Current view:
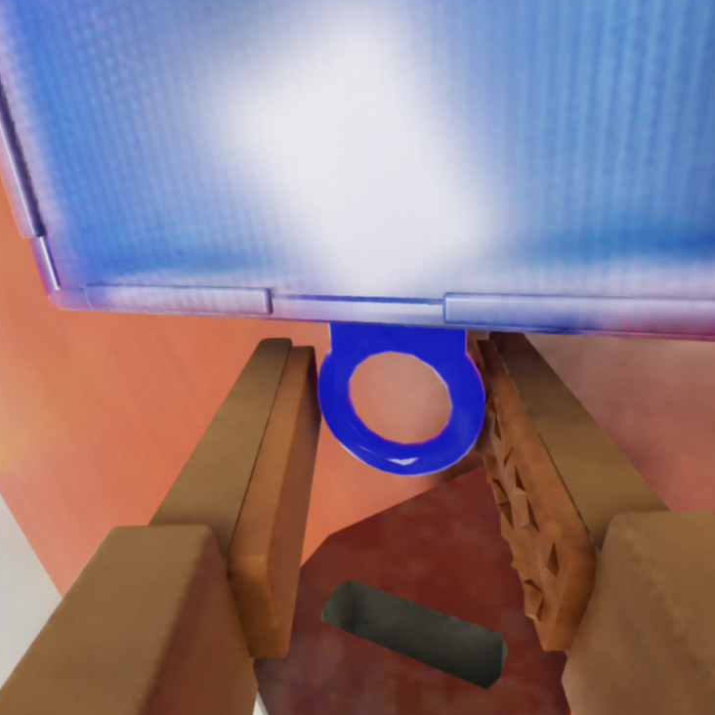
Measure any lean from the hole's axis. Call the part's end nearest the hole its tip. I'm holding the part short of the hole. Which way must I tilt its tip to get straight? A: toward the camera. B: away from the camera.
A
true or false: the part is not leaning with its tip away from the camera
false
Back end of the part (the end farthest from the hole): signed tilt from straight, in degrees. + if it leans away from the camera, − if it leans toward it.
-3°
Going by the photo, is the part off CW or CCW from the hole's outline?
It's off 9° CCW.
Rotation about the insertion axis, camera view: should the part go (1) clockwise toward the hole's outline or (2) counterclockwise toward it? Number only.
1
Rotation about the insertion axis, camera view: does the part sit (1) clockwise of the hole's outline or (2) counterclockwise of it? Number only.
2
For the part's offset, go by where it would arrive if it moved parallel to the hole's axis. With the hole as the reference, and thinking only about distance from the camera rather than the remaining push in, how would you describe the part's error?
Further from the camera than the target
